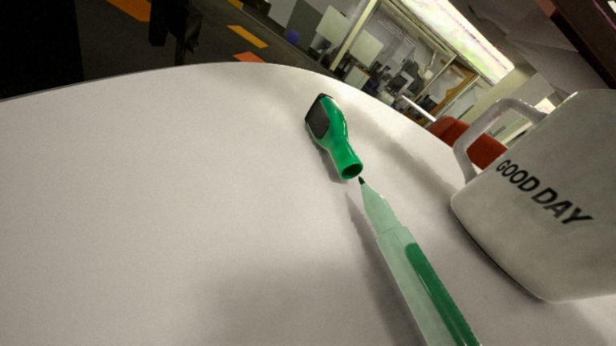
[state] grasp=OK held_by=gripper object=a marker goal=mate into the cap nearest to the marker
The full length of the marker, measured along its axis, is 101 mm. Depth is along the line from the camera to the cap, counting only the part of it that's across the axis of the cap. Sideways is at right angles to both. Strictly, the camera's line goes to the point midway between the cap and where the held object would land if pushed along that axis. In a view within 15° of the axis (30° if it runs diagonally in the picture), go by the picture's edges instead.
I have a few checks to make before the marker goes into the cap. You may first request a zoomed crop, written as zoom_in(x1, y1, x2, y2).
zoom_in(330, 130, 440, 240)
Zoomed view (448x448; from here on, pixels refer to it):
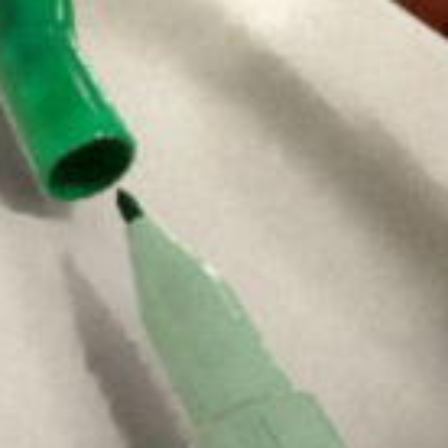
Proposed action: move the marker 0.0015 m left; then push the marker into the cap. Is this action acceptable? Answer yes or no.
Yes. It's already straight, so go ahead.
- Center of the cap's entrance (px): [89, 169]
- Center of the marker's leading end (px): [116, 185]
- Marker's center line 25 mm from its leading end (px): [251, 425]
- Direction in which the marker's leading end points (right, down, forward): [-0.25, -0.73, 0.63]
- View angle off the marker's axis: 57°
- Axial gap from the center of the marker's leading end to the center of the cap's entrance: 0.0038 m
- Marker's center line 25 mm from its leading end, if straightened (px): [251, 427]
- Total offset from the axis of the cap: 0.0019 m
